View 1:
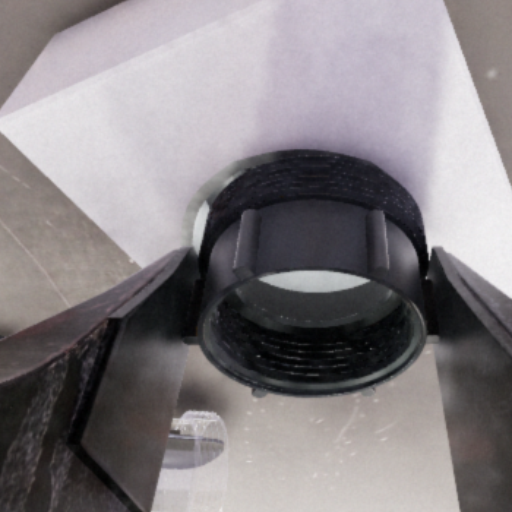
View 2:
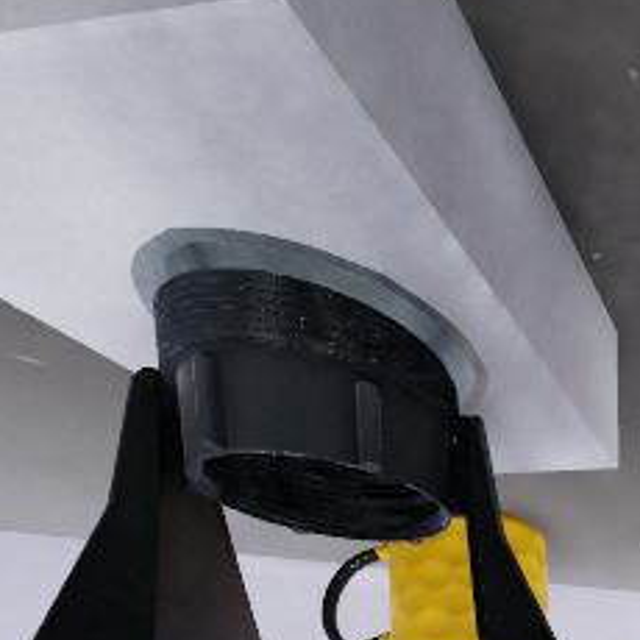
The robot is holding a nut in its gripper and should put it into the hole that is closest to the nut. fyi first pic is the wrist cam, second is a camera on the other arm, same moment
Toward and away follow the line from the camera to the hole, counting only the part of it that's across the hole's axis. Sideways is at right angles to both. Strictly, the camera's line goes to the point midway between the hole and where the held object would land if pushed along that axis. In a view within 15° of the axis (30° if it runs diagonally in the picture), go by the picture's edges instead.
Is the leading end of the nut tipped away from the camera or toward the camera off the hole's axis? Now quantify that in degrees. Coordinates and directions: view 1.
1° toward
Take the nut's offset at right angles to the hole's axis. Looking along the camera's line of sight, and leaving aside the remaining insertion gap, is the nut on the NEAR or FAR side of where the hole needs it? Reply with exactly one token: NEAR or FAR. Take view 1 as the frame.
NEAR
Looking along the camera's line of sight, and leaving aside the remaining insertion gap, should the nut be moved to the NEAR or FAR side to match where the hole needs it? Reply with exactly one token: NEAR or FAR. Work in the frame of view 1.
FAR
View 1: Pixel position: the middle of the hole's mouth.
(304, 243)
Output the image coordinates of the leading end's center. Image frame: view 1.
(317, 234)
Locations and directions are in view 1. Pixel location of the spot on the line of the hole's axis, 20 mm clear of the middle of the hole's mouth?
(302, 304)
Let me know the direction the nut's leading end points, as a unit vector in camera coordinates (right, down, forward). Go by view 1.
[-0.02, -0.65, 0.76]
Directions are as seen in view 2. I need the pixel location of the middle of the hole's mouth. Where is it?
(332, 348)
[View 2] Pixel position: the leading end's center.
(320, 359)
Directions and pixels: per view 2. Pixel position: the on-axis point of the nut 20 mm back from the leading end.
(326, 449)
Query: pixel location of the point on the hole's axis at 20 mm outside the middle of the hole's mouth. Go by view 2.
(337, 440)
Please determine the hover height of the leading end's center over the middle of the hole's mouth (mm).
0.7
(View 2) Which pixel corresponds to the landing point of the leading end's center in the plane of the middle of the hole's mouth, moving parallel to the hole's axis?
(320, 356)
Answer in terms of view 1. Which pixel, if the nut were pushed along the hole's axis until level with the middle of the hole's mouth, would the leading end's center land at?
(317, 232)
